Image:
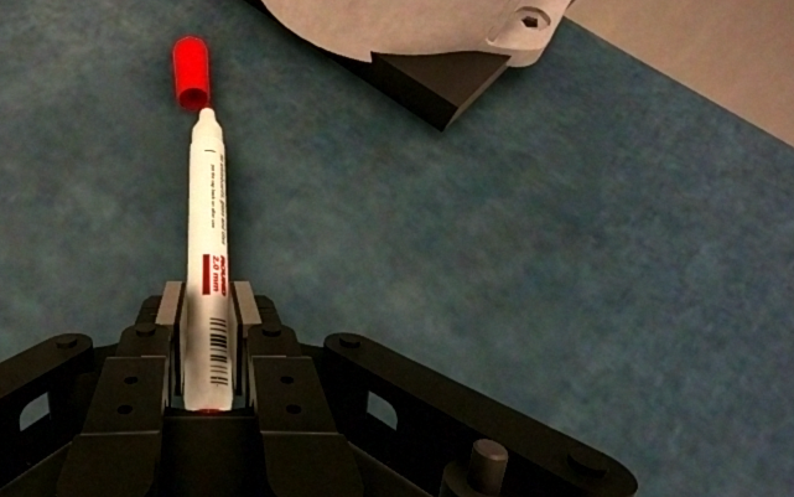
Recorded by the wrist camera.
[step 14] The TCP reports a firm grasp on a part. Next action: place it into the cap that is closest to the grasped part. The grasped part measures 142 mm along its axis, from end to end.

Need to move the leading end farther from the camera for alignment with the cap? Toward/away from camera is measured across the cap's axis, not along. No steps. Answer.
Yes

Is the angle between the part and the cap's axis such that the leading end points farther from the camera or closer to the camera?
Farther

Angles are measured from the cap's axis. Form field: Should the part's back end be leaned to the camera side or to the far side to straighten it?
The back end should be leaned 4° to the far side.

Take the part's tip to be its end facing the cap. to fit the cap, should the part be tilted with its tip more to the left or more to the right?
left

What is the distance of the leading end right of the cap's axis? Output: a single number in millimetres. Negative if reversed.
6.1

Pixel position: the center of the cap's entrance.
(193, 98)

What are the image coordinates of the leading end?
(207, 104)

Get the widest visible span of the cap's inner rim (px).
28 px

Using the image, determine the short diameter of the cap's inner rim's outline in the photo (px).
21 px

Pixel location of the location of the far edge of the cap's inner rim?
(194, 108)

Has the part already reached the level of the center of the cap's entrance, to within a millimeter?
No

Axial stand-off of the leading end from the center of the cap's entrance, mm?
11.2 mm

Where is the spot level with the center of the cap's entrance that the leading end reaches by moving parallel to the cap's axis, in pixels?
(205, 85)
